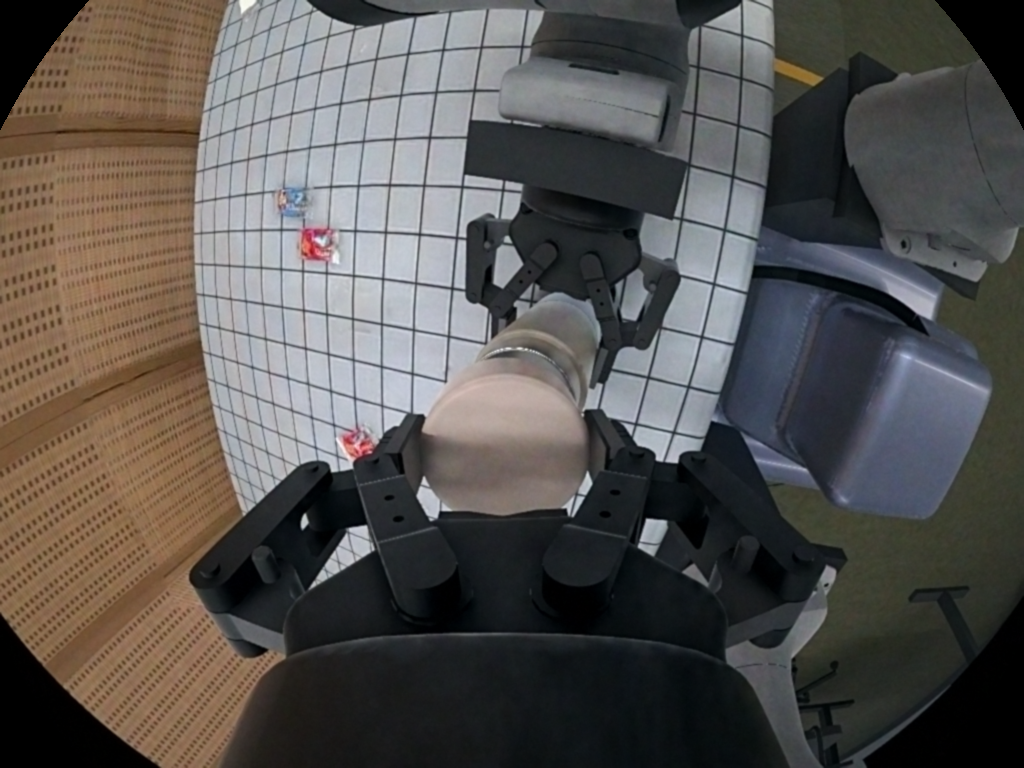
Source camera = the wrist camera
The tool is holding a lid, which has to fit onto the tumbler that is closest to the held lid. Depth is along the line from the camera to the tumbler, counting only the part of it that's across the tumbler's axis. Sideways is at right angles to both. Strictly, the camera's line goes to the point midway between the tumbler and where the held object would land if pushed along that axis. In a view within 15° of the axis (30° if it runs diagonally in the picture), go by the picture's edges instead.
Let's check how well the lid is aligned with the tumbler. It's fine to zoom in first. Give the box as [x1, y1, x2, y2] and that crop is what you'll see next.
[330, 260, 600, 530]
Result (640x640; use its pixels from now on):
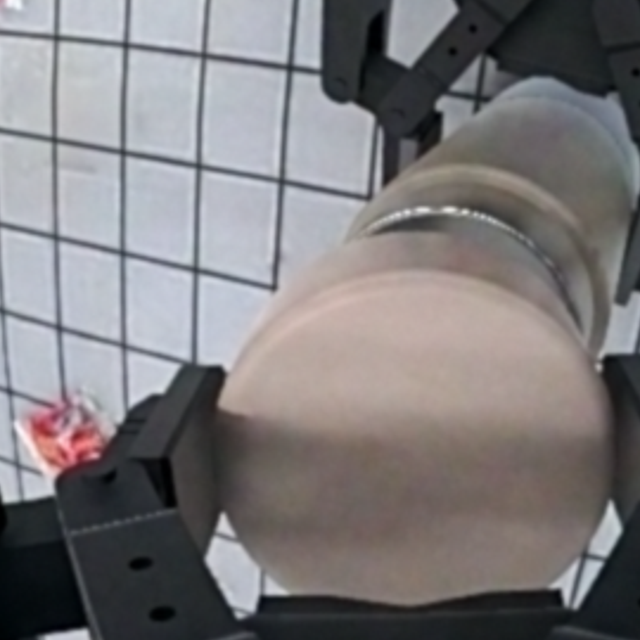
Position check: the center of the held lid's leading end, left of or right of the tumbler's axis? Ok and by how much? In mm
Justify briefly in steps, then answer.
Leading end at (414, 405), tumbler at (445, 338)
Gap along the axis ≈ 29.2 mm
Pushed straight on, it lands at (453, 340)
Its miss has a component of 7.6 px right
Scale that way ≈ 4.88 px/mm
Offset = 7.6 / 4.88 = 1.6 mm
Answer: 1.6 mm right
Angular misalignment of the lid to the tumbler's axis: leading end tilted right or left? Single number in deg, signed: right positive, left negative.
-12
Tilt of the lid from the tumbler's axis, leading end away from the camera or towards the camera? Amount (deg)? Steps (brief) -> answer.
Leading end at (414, 405)
20 mm back along its center line: (414, 457)
If it were straight, that would be at (379, 462)
The difference has a component of 19.6 px towards the camera
At about 5.12 px/mm, that's 19.6 / 5.12 = 3.8 mm
Its rear end leans asin(3.8 / 20) = 11° that way, so its leading end points away from the camera
Answer: 11° away
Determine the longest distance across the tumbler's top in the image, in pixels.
275
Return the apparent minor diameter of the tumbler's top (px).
242
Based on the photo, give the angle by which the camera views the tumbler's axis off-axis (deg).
28
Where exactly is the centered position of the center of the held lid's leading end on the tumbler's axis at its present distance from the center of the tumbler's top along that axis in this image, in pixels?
(405, 403)
